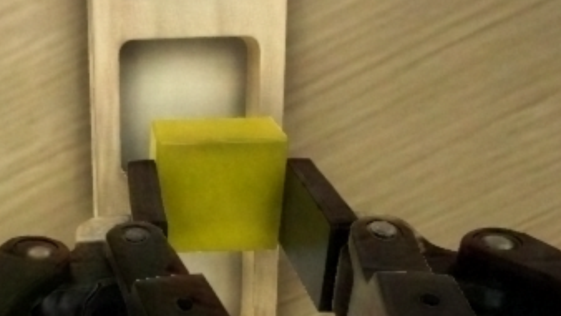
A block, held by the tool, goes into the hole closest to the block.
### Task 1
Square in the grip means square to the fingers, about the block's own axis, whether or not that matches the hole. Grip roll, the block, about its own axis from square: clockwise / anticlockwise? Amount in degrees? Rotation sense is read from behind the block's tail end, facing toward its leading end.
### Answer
0°

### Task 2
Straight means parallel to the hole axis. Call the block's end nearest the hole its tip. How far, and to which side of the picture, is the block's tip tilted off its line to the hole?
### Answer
4° to the right

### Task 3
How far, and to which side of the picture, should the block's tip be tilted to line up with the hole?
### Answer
4° to the left

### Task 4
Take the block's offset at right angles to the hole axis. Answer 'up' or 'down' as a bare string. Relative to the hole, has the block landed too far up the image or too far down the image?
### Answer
down

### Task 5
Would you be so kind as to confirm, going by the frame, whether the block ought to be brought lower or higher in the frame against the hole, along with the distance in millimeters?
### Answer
Higher, 15.7 mm

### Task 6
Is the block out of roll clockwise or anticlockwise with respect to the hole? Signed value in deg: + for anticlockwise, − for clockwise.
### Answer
0

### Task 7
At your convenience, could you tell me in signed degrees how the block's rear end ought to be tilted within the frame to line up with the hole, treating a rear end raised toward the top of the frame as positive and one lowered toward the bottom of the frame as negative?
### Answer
+11°

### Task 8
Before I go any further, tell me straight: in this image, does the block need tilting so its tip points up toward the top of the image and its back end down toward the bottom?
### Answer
No
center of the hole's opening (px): [189, 109]
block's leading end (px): [208, 172]
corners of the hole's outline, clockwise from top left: [118, 39], [261, 35], [256, 175], [120, 181]
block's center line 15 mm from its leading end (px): [218, 195]
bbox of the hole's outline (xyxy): [118, 35, 261, 181]

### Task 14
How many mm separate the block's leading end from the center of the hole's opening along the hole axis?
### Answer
Hard to tell from nearly end-on: probably 0 to 16 mm. A side view would settle it.
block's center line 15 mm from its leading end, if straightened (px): [223, 184]
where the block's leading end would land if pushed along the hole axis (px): [198, 164]
